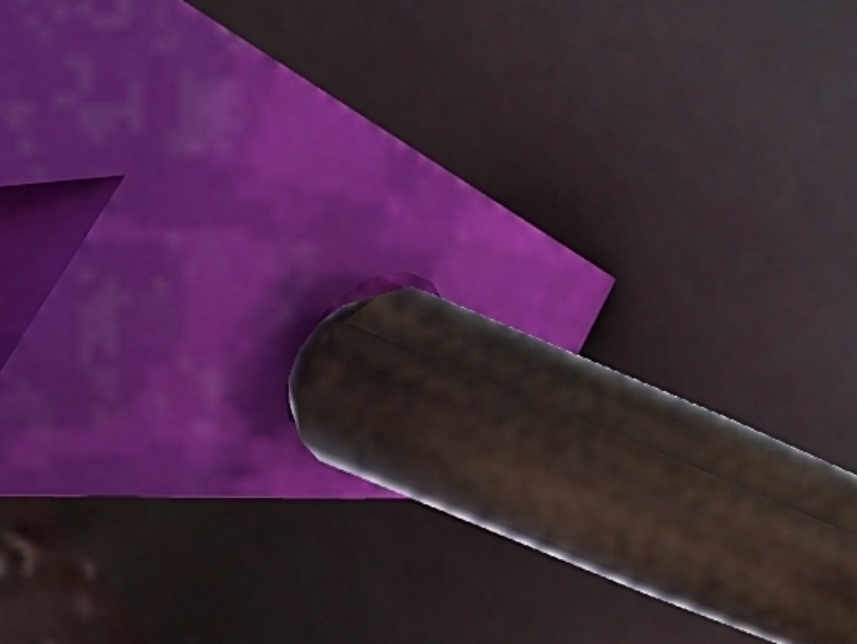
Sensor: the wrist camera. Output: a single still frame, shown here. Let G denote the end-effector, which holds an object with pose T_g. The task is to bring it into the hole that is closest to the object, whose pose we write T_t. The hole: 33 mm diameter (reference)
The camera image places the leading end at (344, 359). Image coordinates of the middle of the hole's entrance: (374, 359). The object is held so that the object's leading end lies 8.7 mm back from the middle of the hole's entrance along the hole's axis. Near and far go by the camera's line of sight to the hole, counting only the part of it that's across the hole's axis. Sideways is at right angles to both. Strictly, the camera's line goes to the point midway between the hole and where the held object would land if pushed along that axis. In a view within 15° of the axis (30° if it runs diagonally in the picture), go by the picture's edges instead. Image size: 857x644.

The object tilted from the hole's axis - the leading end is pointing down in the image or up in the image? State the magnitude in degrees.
down, 2 degrees
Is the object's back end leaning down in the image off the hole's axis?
no
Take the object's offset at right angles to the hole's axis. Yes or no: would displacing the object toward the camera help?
No
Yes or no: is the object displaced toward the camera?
Yes
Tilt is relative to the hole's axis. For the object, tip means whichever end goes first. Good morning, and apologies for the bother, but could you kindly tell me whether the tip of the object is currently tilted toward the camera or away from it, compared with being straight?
Toward
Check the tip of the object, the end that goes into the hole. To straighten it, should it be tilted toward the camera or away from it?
Away from it
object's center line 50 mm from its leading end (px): (641, 482)
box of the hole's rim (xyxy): [285, 271, 445, 444]
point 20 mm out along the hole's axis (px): (470, 403)
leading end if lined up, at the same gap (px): (415, 378)
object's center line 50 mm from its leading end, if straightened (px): (627, 491)
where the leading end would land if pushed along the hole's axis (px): (298, 338)
